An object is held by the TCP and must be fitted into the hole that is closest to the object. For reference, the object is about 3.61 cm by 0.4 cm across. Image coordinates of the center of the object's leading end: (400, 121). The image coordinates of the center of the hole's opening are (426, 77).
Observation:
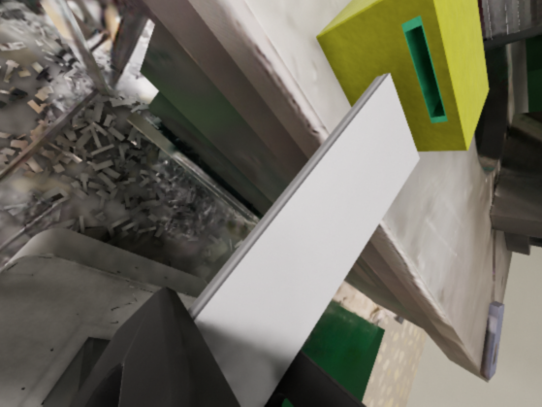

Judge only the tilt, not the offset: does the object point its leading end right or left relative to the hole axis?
Right

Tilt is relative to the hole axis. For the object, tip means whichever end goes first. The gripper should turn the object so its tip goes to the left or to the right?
So the tip goes to the left.

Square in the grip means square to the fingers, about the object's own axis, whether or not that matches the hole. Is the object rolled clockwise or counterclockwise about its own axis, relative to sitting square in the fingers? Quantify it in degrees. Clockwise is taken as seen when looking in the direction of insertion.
Clockwise, 2°

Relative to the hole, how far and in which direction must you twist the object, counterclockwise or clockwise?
Twist it 2° counterclockwise.

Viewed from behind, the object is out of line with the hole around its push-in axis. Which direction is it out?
Clockwise

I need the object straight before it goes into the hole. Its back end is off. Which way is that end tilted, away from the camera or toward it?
Away from the camera.

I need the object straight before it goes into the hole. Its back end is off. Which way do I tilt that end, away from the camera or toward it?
Toward the camera.

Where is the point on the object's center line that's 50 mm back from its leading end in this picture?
(314, 244)

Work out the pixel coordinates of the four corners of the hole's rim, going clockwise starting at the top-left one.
(405, 32), (421, 25), (445, 115), (430, 117)

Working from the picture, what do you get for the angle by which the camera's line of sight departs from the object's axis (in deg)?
49°

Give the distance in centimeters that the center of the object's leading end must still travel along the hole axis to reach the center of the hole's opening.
2.6 cm

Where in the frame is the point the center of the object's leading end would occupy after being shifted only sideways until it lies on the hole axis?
(402, 121)

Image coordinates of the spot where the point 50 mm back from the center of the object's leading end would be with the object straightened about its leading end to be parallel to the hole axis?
(329, 251)

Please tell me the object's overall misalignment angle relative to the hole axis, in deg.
7°
